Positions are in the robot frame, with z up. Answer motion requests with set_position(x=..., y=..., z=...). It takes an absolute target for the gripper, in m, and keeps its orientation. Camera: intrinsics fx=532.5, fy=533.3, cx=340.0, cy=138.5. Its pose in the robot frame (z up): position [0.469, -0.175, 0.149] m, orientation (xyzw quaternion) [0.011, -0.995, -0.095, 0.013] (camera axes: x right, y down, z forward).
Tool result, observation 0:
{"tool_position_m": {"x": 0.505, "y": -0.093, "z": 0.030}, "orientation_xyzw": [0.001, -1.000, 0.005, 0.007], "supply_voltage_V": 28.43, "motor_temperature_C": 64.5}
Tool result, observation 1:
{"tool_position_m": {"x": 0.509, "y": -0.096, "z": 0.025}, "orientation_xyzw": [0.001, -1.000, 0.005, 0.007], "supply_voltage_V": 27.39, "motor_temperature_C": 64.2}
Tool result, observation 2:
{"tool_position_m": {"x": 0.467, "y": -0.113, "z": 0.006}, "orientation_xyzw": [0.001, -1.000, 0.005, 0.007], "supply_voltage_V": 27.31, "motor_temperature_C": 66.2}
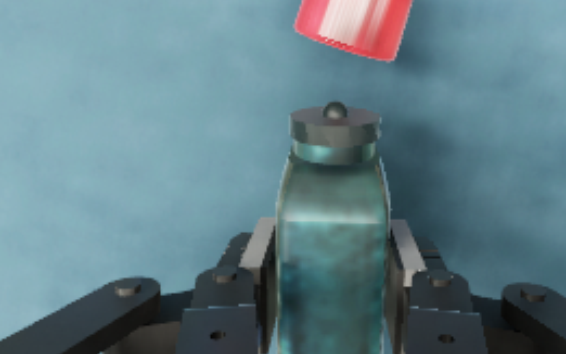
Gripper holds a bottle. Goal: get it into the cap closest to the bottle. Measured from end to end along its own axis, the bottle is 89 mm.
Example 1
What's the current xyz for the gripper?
{"x": 0.467, "y": -0.113, "z": 0.006}
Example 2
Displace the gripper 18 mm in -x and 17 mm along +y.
set_position(x=0.449, y=-0.096, z=0.006)
